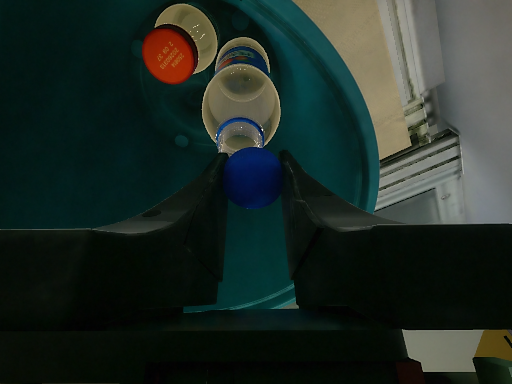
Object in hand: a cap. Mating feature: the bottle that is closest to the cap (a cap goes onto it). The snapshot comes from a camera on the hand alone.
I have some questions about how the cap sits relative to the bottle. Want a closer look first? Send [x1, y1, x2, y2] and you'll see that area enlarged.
[200, 90, 320, 210]
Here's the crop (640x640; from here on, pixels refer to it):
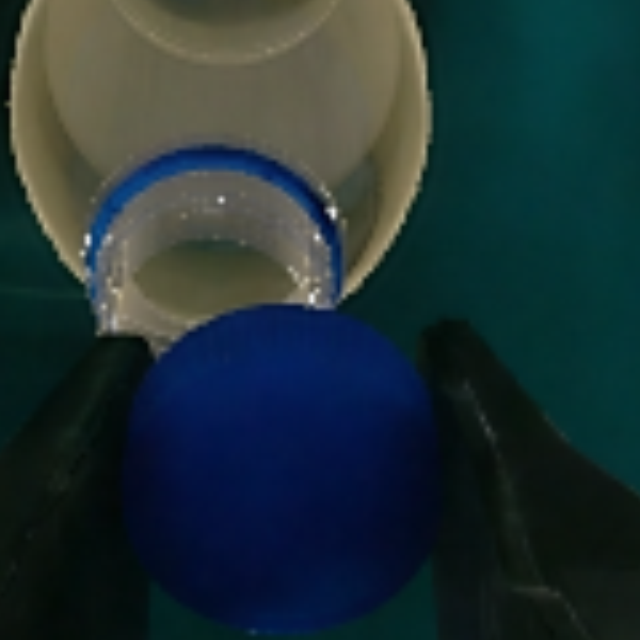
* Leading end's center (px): (282, 444)
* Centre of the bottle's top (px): (213, 328)
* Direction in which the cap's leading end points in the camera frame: [-0.02, -0.57, 0.82]
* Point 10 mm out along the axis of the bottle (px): (211, 375)
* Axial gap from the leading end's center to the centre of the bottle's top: 23.2 mm
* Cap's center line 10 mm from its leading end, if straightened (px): (284, 504)
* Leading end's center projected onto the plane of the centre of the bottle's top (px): (278, 327)

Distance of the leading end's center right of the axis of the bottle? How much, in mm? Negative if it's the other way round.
7.3
